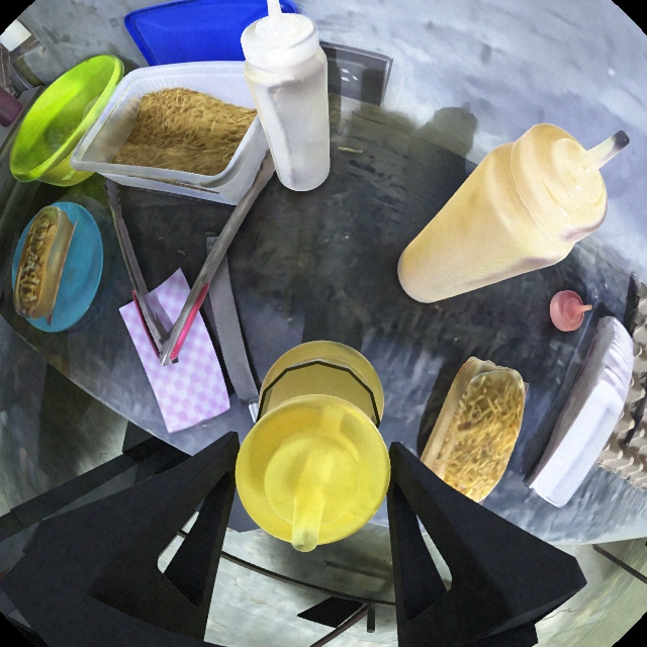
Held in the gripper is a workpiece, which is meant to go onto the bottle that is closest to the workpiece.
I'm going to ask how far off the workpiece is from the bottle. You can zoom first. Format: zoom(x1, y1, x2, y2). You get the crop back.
zoom(190, 317, 520, 647)
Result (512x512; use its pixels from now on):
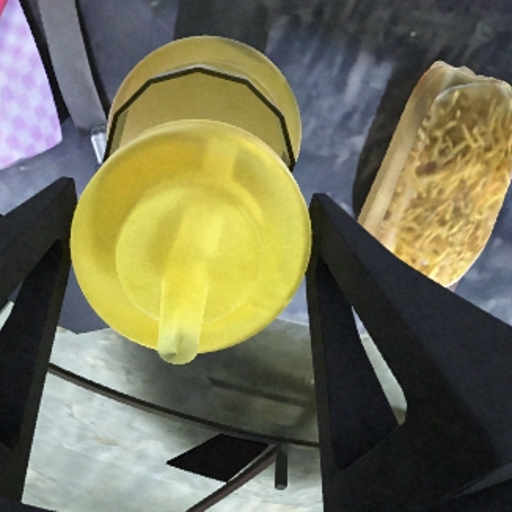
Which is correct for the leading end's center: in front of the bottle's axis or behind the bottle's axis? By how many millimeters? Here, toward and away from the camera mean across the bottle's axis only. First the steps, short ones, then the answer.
Leading end at (192, 229), bottle at (198, 163)
Gap along the axis ≈ 9.5 mm
Pushed straight on, it lands at (194, 215)
Its miss has a component of 51.7 px away from the viewer
Scale that way ≈ 3.53 px/mm
Offset = 51.7 / 3.53 = 14.6 mm
So: Behind, 14.6 mm
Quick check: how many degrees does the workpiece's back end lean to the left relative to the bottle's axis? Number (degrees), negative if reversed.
-1
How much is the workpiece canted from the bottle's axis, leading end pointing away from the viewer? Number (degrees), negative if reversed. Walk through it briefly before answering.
If it were straight, the workpiece would be seen about 24° from end-on
It's seen about 20° from end-on
Its back end leans 24 - 20 = 4° toward the viewer, so its leading end points away from the viewer
So: 4
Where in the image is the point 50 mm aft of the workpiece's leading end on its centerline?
(179, 338)
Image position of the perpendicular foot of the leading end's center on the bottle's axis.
(196, 174)
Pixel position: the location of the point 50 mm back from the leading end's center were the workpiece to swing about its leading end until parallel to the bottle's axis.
(171, 355)
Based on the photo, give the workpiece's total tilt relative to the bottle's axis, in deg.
4 degrees
